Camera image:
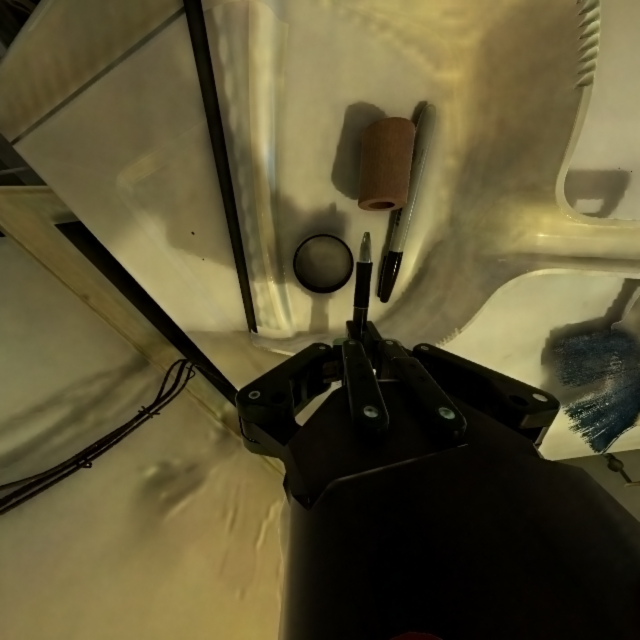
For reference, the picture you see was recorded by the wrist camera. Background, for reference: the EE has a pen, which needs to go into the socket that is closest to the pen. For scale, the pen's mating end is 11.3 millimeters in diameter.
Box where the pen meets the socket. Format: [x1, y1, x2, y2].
[290, 170, 410, 290]
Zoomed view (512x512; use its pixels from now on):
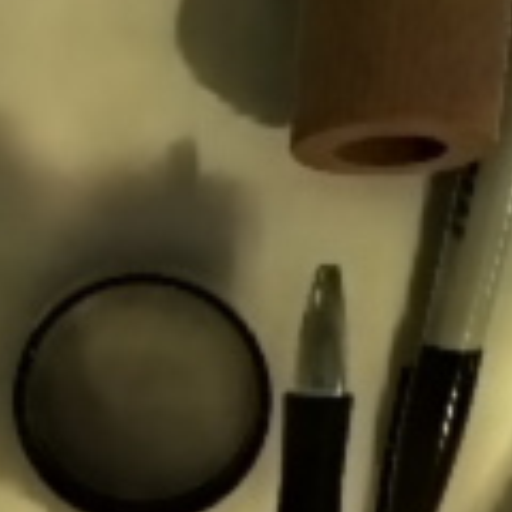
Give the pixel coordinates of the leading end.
(328, 264)
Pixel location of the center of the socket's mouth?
(389, 151)
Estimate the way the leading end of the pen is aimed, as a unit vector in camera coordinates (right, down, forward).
[0.00, -0.93, -0.37]
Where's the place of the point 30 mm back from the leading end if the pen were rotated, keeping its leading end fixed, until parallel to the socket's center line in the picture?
(312, 462)
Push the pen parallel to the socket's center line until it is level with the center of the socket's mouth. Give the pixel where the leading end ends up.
(338, 142)
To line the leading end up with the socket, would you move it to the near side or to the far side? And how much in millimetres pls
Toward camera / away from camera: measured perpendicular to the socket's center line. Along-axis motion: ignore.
Hard to tell from this view: somewhere between 3.0 mm to the near side and 8.0 mm to the far side. I'd look again from closer, or from another side.
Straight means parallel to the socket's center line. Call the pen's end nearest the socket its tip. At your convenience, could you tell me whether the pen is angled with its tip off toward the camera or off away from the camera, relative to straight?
Toward
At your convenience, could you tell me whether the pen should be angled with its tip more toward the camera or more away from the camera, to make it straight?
Away
